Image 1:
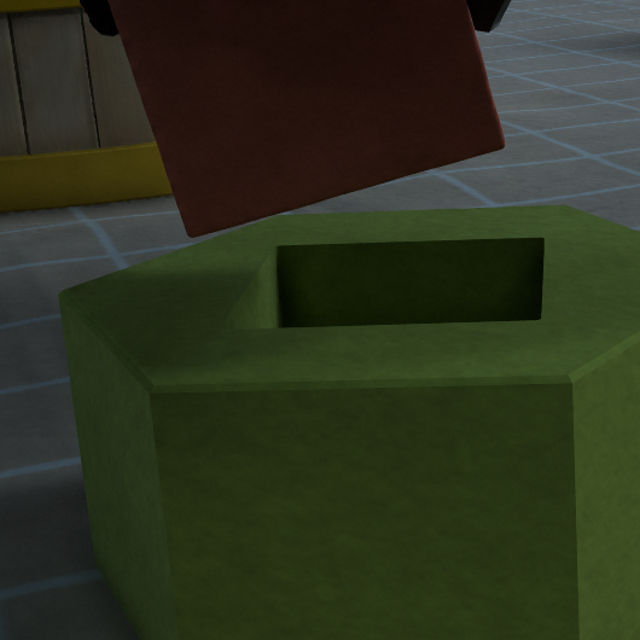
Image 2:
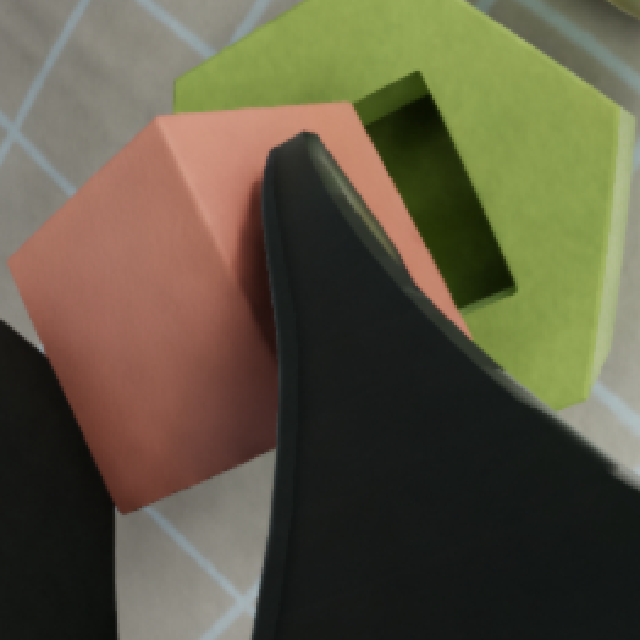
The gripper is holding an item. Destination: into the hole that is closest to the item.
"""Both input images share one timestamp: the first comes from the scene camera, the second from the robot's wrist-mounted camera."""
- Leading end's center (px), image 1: (354, 169)
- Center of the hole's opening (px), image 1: (395, 279)
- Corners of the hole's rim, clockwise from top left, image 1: (275, 245), (544, 236), (541, 320), (218, 329)
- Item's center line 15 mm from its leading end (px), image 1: (315, 41)
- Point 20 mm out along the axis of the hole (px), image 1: (384, 113)
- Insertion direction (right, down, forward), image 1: [0.06, 0.95, 0.32]
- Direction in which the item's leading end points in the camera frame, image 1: [0.28, 0.92, 0.27]
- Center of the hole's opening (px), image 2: (366, 227)
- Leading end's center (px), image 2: (320, 274)
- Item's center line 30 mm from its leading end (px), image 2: (163, 325)
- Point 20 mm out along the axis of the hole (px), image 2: (311, 239)
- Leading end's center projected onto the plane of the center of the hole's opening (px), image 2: (359, 262)
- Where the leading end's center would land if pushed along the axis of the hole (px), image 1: (363, 290)
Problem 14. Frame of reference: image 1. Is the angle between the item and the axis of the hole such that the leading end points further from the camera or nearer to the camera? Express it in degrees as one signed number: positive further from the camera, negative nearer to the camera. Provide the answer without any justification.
-3
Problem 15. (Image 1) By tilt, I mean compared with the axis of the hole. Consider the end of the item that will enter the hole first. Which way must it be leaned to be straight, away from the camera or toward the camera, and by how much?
Away from the camera, 3°
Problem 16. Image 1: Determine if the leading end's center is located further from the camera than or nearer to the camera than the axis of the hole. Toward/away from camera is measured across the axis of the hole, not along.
Nearer
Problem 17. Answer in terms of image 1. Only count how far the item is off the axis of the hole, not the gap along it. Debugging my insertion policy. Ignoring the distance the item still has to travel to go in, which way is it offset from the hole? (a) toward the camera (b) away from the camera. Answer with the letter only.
a
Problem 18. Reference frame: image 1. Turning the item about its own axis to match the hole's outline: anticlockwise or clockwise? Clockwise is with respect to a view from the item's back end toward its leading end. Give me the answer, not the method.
Clockwise
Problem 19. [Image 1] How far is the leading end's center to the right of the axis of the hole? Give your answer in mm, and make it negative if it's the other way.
-3.9
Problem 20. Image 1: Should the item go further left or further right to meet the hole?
right
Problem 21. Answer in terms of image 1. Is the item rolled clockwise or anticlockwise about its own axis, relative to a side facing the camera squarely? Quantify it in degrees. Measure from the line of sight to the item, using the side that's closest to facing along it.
Clockwise, 5°
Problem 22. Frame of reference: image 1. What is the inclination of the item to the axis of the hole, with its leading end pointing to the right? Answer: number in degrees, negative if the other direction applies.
13
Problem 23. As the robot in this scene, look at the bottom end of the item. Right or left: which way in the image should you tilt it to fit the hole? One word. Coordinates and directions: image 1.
left
